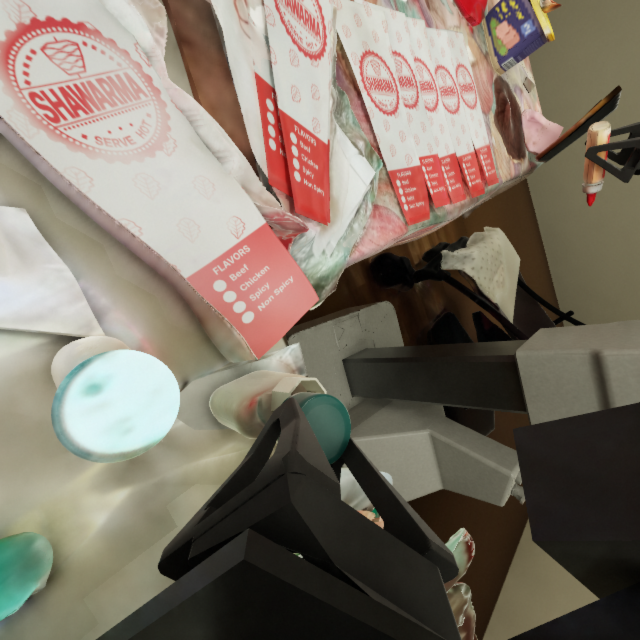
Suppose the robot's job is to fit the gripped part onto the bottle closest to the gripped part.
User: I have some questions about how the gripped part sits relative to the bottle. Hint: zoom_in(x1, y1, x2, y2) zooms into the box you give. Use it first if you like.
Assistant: zoom_in(210, 350, 380, 520)
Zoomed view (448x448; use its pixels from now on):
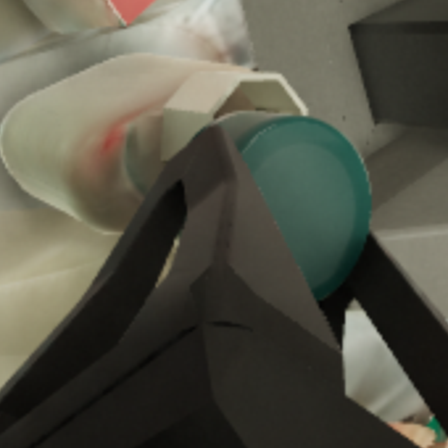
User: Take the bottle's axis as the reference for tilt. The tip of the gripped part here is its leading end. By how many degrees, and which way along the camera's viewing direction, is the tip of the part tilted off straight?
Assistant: 8° away from the camera
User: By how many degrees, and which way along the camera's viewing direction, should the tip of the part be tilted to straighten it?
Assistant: 8° toward the camera
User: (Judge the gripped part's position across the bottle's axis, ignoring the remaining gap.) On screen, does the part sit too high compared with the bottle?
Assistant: No
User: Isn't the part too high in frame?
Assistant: No
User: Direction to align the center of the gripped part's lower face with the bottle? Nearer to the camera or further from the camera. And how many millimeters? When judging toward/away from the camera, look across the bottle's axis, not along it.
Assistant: Further, 5 mm
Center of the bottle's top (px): (259,137)
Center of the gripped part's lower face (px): (245,196)
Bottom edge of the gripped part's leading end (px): (228,286)
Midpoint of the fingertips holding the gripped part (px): (267,190)
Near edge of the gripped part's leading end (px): (169,184)
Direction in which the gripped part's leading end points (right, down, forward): [-0.52, 0.14, 0.84]
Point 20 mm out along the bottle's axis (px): (318,145)
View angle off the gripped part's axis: 30°
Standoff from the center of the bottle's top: 5 mm
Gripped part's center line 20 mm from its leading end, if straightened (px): (307,211)
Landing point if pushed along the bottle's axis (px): (231,193)
